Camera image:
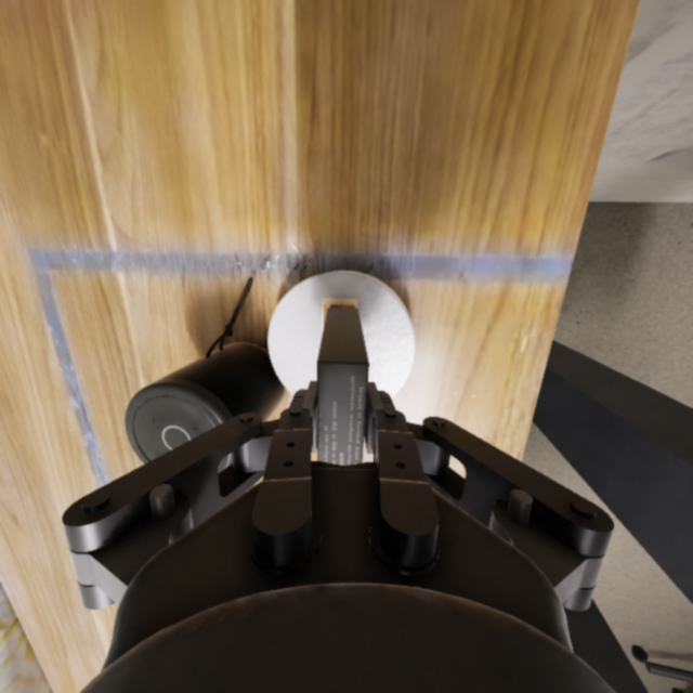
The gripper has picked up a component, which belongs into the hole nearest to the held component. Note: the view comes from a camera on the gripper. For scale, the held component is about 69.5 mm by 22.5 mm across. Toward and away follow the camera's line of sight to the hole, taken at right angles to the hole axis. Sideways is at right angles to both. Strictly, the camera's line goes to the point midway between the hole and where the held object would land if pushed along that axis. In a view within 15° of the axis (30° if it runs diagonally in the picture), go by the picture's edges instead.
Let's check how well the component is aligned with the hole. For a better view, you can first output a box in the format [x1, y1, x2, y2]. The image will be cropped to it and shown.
[220, 250, 450, 480]
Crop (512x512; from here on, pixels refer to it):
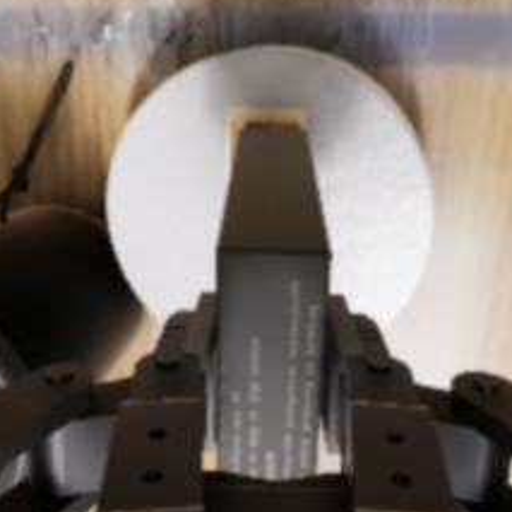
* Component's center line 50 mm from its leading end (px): (269, 299)
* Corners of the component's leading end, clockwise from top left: (238, 127), (307, 129), (298, 314), (237, 312)
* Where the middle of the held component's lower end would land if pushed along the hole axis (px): (272, 222)
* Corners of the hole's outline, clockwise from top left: (230, 120), (300, 123), (295, 315), (232, 310)
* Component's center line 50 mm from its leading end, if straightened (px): (240, 283)

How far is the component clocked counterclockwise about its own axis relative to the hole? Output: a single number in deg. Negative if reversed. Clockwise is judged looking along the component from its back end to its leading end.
-1
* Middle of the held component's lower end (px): (270, 226)
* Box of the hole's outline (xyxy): [230, 120, 300, 315]
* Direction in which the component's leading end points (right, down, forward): [-0.01, -0.38, 0.93]
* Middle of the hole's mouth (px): (264, 221)
